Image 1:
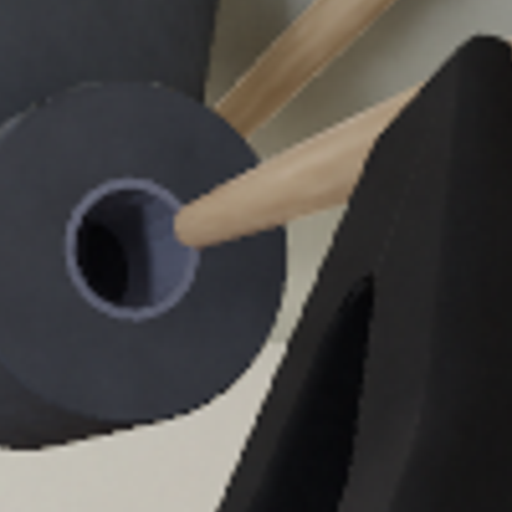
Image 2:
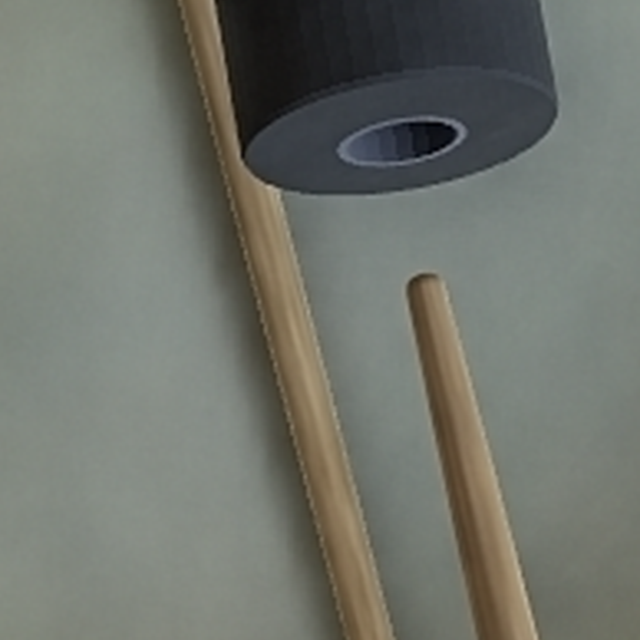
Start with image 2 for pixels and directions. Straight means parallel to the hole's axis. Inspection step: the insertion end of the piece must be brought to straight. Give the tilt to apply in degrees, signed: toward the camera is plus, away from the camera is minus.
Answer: 3°

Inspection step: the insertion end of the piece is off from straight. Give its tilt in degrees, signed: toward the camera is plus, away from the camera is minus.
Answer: -3°

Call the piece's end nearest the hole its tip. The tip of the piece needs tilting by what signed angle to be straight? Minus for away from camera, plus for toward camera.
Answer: +3°

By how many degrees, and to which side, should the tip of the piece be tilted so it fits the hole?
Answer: 3° to the right

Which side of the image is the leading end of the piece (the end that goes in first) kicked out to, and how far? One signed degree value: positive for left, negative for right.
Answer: 3°
